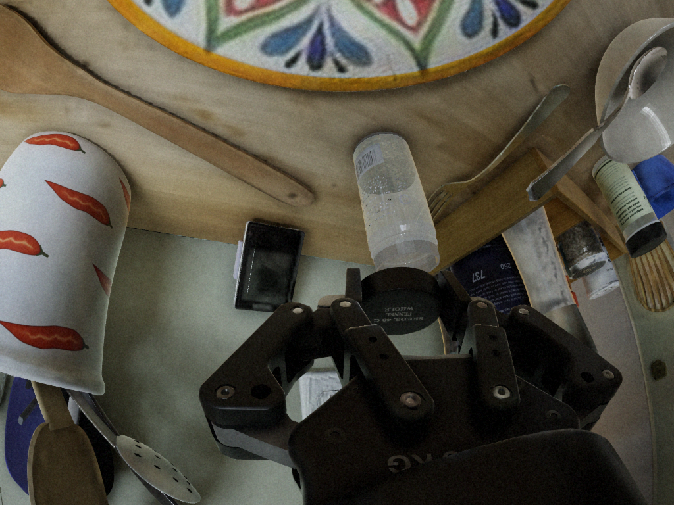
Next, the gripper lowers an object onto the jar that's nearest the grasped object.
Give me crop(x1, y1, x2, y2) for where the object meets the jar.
crop(280, 200, 480, 400)
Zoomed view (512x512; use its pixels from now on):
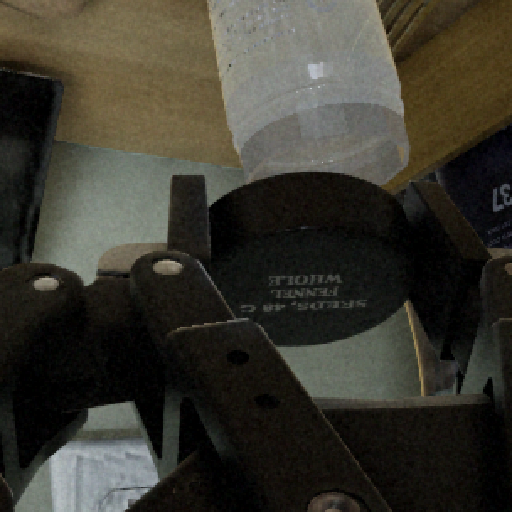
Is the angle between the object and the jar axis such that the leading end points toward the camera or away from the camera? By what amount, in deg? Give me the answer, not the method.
17 degrees away
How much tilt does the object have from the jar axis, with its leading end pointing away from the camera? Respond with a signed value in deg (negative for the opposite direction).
17
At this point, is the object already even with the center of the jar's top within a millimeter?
no
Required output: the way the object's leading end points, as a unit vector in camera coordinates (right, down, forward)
[0.05, -0.73, 0.68]
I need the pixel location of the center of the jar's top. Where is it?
[328, 172]
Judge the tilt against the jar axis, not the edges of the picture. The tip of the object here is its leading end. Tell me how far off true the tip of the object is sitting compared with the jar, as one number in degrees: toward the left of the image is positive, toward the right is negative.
-4°
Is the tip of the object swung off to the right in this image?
Yes.
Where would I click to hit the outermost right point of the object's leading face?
[408, 225]
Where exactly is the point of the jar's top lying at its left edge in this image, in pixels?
[246, 189]
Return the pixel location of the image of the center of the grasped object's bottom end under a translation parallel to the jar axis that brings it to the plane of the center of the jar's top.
[283, 155]
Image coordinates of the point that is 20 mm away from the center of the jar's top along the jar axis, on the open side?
[344, 249]
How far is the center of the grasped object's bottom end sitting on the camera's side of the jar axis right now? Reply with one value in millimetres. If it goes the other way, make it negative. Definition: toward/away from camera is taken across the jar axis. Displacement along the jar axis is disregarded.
15.2
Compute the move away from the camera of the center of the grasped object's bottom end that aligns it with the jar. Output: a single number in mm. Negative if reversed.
15.2
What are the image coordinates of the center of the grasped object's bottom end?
[300, 242]
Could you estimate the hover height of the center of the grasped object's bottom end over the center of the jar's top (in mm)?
21.0
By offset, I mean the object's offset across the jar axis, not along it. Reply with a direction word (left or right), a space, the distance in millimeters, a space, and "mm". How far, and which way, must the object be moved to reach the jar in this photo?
right 9.5 mm
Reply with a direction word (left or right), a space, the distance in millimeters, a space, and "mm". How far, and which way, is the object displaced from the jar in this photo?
left 9.5 mm
